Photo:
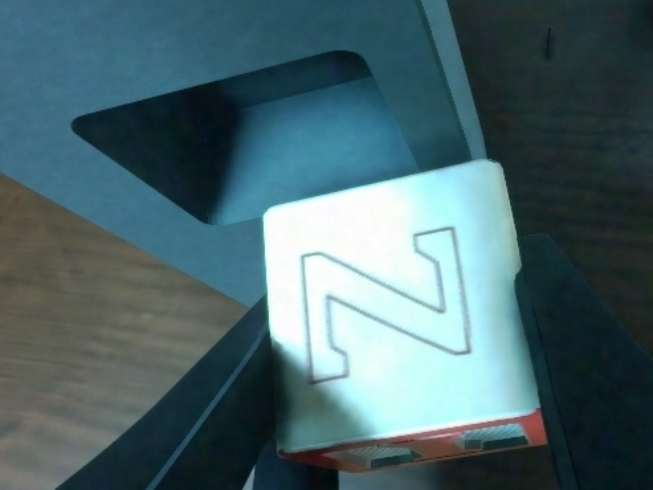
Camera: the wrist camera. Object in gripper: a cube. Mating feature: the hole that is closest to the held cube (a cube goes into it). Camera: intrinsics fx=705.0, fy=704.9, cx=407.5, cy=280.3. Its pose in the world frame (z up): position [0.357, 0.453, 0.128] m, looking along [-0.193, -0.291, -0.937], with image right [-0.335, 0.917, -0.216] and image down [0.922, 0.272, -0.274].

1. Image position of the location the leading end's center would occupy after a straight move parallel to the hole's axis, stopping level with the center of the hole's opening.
x=398, y=202
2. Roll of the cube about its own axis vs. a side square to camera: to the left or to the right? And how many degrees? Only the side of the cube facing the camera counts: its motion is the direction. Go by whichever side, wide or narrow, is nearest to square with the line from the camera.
left, 10 degrees
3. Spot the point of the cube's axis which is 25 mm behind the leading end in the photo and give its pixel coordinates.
x=426, y=409
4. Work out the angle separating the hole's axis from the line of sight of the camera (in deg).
61 degrees
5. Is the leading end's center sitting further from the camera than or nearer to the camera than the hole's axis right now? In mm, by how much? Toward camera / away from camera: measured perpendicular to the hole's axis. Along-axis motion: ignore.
further, 16.6 mm
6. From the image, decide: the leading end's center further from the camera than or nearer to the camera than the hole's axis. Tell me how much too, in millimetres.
further, 16.6 mm
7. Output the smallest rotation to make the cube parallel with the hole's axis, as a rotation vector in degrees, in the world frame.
[-1, 2, 0]
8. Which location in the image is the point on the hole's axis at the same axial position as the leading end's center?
x=270, y=187
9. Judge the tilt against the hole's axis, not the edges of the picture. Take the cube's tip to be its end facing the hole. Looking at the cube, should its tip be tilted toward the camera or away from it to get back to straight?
toward
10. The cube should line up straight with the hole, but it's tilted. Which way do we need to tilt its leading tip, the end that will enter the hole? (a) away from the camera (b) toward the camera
b
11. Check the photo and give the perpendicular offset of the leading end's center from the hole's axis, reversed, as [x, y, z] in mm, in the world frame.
[5.0, -9.7, 20.2]
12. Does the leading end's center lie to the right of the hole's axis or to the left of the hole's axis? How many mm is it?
right, 15.8 mm
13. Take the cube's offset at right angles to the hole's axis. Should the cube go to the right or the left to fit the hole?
It should go to the left.
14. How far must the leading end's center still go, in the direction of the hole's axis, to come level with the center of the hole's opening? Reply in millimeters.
4.1 mm
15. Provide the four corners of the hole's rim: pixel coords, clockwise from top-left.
x=57, y=121, x=357, y=44, x=425, y=181, x=210, y=228
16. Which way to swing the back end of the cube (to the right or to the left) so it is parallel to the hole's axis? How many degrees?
0 degrees
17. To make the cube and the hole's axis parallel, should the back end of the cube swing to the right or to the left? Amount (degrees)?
0 degrees
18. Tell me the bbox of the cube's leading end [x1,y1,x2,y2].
[255, 152, 519, 284]
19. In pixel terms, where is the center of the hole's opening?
x=268, y=155
